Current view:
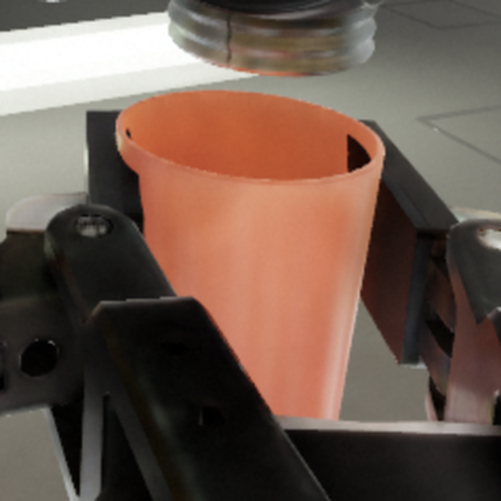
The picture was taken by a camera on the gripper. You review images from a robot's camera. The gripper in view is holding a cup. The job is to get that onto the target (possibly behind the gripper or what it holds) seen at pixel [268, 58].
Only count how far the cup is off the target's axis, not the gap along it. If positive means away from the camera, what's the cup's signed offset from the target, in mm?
-2 mm
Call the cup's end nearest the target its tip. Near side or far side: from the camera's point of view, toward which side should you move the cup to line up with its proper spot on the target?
Far side
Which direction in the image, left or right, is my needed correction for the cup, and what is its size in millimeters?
Right, 3 mm
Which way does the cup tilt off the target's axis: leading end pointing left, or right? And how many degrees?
Left, 1 degree
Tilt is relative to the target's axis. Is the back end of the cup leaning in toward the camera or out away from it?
toward
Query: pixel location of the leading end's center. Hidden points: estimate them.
[246, 127]
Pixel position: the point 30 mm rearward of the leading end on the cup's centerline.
[239, 307]
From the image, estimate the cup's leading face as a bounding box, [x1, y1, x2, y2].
[116, 88, 384, 178]
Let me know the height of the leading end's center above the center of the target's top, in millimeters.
11 mm
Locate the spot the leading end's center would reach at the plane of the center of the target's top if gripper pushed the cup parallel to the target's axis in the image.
[249, 62]
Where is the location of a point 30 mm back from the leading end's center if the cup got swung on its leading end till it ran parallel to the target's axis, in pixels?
[236, 299]
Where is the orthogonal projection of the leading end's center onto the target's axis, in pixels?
[265, 122]
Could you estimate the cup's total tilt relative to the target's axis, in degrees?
4 degrees
